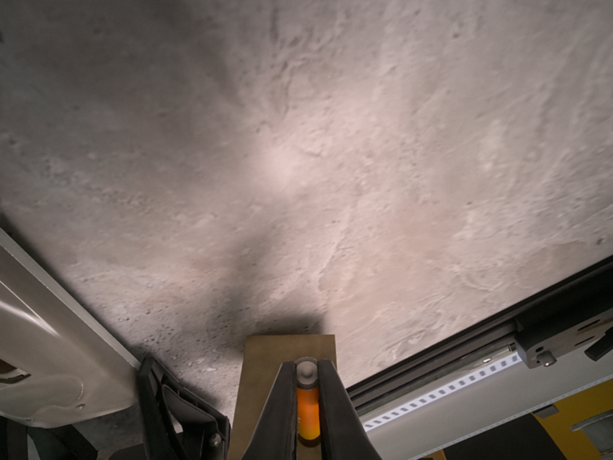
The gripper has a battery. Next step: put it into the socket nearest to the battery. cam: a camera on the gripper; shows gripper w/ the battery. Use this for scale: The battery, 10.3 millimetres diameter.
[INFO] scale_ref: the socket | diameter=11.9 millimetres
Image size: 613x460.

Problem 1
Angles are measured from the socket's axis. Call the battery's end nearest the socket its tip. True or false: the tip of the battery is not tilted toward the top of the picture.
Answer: True
